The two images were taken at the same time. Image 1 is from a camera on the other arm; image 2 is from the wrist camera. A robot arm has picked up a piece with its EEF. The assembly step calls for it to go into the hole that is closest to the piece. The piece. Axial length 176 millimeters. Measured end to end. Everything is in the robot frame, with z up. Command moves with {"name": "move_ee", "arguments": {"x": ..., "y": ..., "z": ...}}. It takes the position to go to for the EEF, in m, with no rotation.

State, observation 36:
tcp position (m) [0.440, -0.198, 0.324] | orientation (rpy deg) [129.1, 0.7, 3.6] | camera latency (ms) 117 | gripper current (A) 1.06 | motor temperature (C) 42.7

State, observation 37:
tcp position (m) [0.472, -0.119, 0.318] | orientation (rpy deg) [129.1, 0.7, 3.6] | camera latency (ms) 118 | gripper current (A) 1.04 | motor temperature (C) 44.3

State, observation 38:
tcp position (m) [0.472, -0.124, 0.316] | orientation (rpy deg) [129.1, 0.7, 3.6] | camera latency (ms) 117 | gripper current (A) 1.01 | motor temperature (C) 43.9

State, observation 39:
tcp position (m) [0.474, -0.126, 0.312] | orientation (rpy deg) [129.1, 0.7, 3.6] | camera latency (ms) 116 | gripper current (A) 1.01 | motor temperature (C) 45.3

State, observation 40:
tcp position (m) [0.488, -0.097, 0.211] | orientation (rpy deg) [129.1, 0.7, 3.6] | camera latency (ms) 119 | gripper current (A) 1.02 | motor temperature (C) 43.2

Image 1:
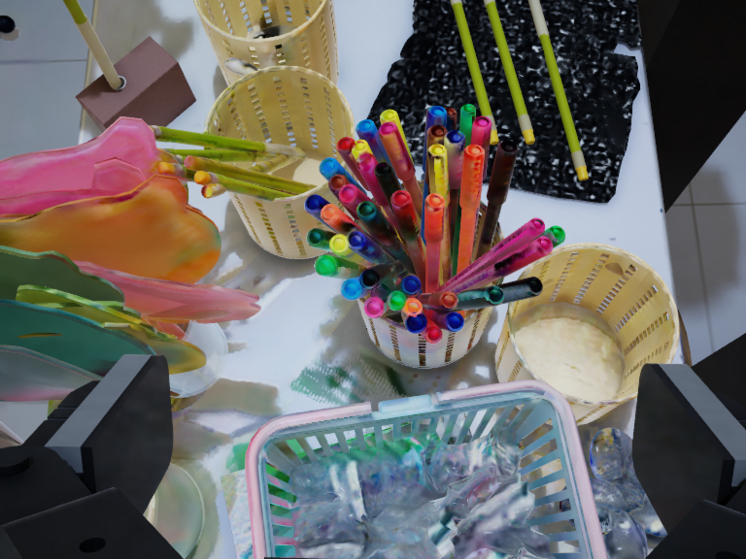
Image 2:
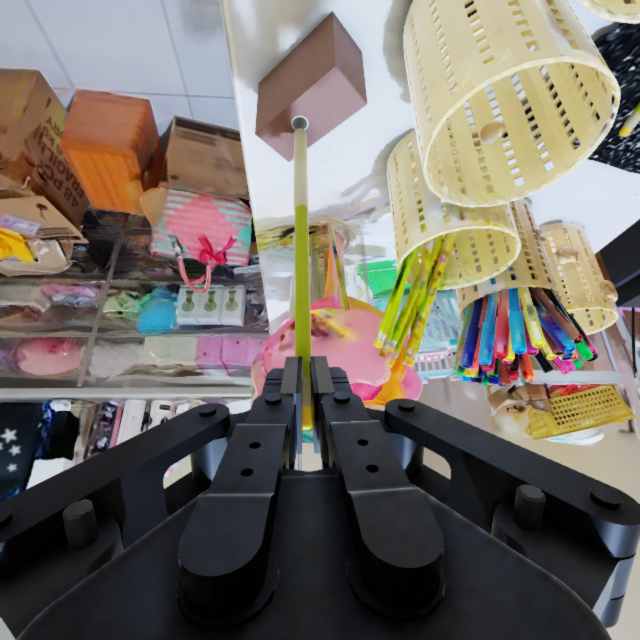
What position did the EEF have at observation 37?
[0.472, -0.119, 0.318]
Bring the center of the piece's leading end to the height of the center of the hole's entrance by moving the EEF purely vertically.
{"name": "move_ee", "arguments": {"x": 0.488, "y": -0.097, "z": 0.208}}
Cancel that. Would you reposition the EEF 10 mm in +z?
{"name": "move_ee", "arguments": {"x": 0.488, "y": -0.097, "z": 0.221}}
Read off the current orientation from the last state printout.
[129.1, 0.7, 3.6]
